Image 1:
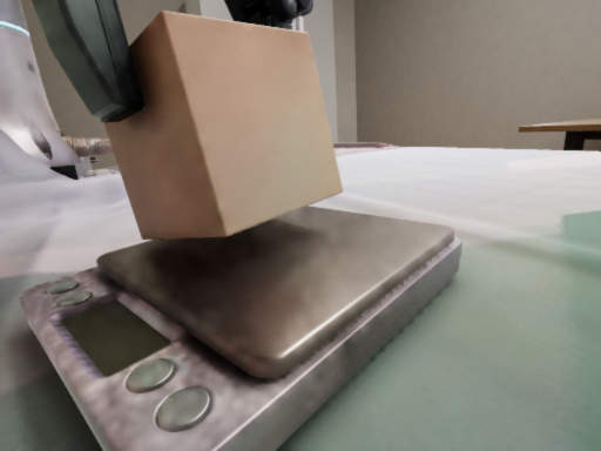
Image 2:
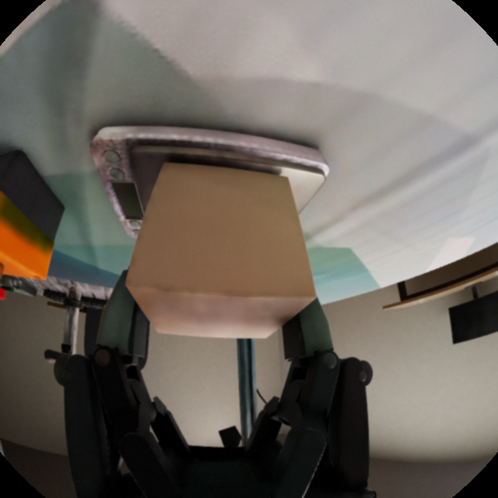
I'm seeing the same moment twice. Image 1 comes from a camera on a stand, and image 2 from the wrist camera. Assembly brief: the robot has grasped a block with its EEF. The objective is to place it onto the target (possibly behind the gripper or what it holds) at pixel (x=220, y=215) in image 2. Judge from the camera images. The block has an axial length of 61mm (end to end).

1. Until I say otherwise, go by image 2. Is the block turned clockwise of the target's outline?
No.
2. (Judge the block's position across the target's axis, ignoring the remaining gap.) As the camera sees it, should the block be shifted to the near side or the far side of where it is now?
the far side
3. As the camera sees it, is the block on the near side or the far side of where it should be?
the near side
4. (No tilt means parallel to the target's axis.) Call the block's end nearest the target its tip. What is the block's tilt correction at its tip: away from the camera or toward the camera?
The tip needs 11° toward the camera.
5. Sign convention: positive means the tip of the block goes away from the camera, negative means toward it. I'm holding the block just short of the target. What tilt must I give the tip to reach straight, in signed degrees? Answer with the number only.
-11
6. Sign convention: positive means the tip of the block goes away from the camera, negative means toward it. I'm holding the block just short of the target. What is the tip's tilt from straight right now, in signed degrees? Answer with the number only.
11
